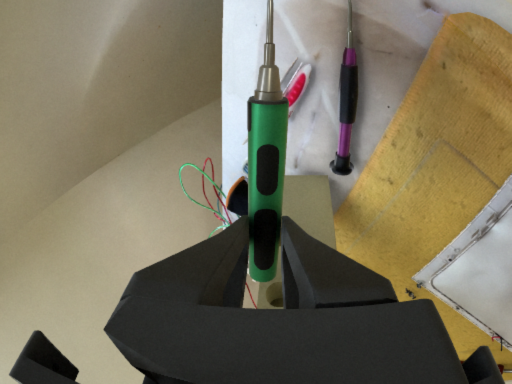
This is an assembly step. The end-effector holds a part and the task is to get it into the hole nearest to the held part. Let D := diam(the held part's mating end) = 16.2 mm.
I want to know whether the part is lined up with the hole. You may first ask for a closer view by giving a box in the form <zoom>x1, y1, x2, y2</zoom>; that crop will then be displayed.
<zoom>180, 190, 320, 330</zoom>
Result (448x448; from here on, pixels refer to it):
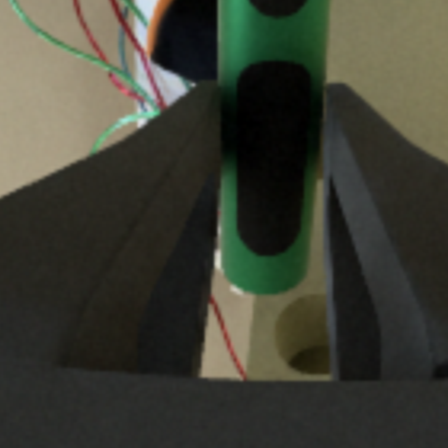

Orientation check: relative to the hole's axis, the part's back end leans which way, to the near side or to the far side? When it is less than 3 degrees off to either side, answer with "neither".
far side

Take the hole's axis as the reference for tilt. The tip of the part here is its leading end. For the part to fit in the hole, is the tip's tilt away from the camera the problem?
No

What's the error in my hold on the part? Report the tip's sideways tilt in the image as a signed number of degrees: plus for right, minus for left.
-7°

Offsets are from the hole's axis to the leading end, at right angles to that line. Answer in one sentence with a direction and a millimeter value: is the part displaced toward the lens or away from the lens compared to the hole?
It is displaced 2.9 mm away from the lens.

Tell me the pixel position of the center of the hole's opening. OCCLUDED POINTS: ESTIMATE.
[318, 333]

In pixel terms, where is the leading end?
[265, 264]

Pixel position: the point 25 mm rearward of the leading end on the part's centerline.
[269, 161]

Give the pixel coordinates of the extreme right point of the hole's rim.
[362, 327]

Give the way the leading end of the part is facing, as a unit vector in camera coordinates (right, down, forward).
[-0.01, 0.86, 0.52]

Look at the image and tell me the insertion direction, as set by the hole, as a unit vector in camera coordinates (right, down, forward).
[0.10, 0.70, 0.71]

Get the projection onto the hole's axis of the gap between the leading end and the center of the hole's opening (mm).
29.7 mm

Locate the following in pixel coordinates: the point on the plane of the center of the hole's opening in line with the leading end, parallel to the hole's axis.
[276, 326]

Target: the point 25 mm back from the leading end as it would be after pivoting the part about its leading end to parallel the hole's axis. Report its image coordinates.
[252, 192]

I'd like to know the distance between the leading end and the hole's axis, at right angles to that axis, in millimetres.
9.0 mm
